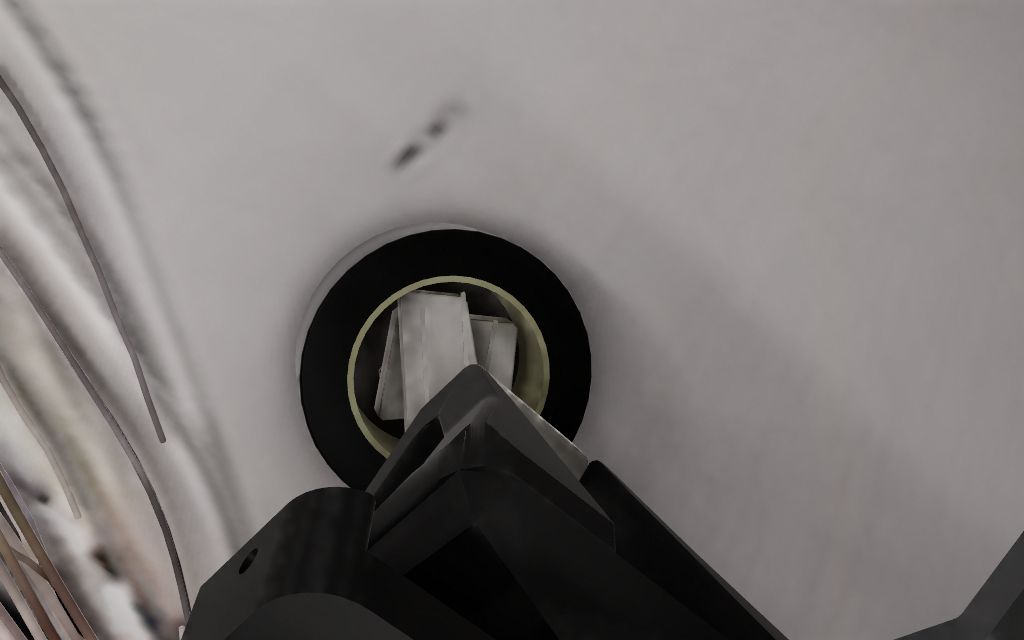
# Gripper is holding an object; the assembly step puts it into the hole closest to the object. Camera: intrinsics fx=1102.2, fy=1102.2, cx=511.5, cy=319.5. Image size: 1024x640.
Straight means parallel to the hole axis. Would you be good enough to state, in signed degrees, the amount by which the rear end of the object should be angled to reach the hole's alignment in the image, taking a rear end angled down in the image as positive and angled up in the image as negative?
-2.5°
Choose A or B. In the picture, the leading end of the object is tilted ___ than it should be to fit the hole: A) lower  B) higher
B
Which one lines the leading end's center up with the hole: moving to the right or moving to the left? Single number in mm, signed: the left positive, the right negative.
6
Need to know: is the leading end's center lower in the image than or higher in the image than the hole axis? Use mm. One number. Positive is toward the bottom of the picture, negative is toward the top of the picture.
11
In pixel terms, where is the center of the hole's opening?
[450, 377]
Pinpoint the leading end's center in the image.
[498, 452]
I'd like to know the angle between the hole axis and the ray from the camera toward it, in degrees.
15.2°
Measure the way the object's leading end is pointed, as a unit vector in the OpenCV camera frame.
[-0.26, -0.19, 0.95]
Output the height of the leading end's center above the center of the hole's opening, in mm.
17 mm
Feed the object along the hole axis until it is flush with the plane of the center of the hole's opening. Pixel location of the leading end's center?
[479, 430]
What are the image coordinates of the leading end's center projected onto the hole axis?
[467, 396]
